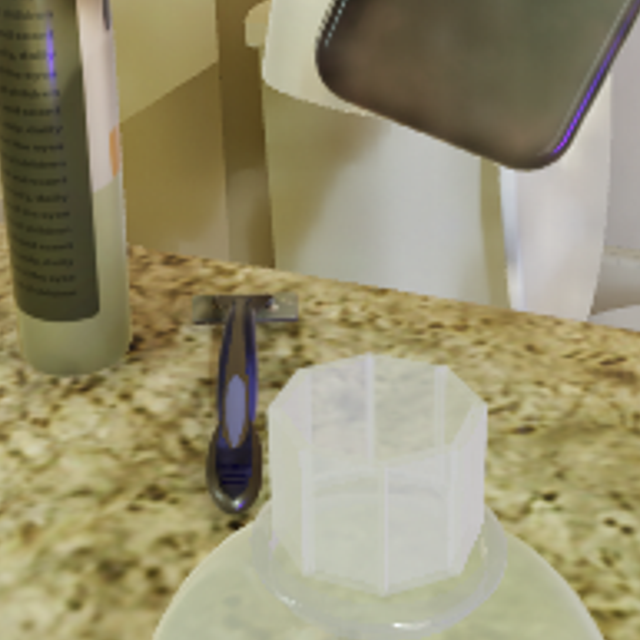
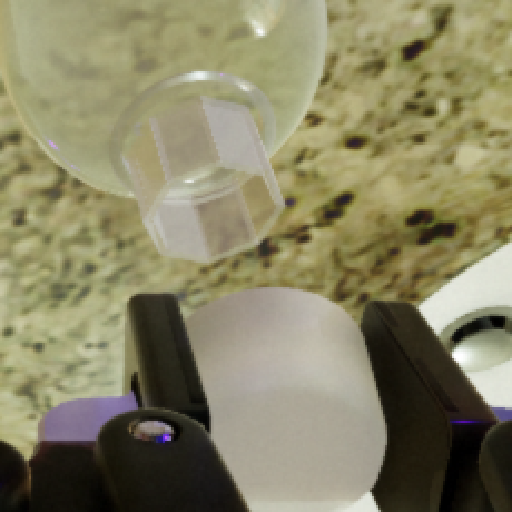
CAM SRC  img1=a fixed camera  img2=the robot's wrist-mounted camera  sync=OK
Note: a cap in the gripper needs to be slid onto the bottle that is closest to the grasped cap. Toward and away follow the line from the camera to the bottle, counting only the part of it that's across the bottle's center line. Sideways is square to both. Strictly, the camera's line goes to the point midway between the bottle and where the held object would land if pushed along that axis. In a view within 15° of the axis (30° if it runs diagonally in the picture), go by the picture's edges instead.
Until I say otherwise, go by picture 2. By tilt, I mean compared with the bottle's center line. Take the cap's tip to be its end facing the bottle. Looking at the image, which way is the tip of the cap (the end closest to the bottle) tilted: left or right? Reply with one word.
right
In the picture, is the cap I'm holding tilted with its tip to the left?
No
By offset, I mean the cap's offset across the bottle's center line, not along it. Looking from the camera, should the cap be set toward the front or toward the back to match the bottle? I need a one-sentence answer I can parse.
It should be set toward the back.
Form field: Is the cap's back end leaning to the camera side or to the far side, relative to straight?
The back end leans 11.0° to the camera side.
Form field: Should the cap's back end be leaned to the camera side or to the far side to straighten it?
The back end should be leaned 11.0° to the far side.
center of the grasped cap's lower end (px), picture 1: [409, 93]
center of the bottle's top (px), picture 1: [376, 406]
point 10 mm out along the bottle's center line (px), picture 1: [376, 322]
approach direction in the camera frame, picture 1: [0.07, 0.89, 0.45]
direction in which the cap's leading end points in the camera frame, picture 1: [-0.10, 0.94, 0.33]
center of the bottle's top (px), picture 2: [214, 214]
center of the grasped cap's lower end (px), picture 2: [262, 365]
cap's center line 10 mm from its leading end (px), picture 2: [271, 415]
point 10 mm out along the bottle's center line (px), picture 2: [228, 258]
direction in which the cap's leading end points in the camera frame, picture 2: [0.06, -0.64, 0.77]
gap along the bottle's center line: 33.8 mm
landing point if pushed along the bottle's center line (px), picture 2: [210, 200]
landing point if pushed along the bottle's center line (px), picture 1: [406, 401]
